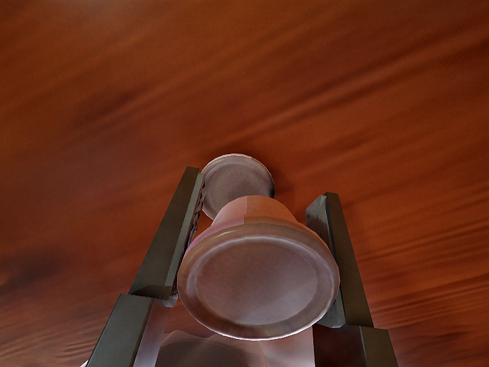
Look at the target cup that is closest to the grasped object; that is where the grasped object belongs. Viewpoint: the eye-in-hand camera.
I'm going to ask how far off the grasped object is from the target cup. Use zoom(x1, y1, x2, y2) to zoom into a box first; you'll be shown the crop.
zoom(120, 97, 390, 367)
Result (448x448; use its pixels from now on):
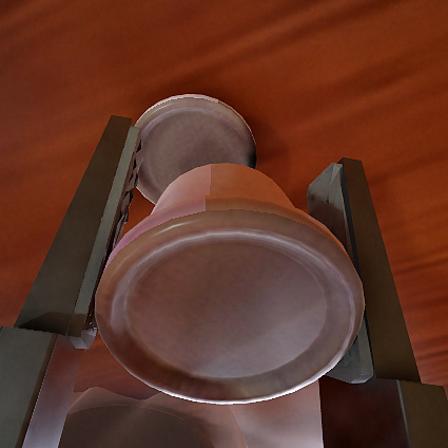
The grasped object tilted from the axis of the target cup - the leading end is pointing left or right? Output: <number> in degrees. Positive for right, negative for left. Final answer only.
-1
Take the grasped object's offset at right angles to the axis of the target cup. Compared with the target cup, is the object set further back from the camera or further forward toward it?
Further forward
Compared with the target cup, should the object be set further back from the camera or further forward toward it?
Further back
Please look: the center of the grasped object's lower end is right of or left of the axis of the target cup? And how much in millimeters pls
Right, 8.9 mm
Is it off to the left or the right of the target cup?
right
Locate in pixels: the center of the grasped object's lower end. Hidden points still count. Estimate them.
[222, 221]
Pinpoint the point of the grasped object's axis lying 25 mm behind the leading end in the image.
[228, 322]
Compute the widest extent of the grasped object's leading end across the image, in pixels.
135 px
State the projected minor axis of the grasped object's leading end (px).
111 px
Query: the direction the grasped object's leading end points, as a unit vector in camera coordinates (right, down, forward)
[0.01, -0.40, 0.92]
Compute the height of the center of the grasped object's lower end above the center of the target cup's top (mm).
30.2 mm
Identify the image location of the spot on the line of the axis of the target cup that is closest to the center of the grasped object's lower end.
[182, 224]
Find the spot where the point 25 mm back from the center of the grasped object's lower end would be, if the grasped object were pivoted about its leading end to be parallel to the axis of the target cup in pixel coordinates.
[226, 322]
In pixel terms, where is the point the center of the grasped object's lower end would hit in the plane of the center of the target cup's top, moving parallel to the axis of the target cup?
[220, 160]
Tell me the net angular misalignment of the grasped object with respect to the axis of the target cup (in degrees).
1 degree
